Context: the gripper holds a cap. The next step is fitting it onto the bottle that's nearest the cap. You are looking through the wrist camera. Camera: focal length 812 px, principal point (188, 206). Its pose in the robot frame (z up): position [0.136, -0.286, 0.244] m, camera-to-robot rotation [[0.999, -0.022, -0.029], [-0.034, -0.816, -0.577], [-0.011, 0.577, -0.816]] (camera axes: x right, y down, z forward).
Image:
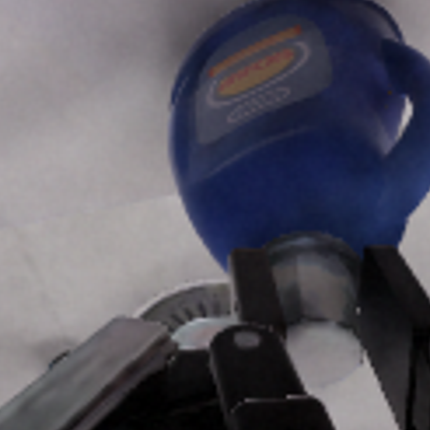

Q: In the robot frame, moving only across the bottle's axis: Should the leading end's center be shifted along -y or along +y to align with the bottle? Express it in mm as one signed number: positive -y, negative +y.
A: -2.1

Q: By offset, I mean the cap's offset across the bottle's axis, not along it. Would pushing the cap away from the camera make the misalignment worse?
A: Yes

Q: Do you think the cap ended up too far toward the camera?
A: No

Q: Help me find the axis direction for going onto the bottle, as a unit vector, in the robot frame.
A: [0.00, 0.00, -1.00]

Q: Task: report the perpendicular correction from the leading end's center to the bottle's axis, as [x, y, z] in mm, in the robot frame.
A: [1.5, 2.1, 0.0]

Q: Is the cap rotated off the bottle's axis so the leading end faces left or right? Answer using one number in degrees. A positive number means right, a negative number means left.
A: 1.5

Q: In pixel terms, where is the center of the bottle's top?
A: (309, 257)

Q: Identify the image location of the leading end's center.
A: (304, 277)

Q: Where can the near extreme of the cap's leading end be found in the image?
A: (296, 230)

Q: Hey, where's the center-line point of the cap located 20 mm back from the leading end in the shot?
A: (312, 342)

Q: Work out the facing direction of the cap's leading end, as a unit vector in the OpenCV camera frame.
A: [0.04, -0.58, 0.82]

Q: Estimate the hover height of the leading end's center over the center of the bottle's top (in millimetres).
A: 4.4 mm

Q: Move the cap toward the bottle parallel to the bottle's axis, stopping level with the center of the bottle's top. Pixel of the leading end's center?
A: (302, 264)
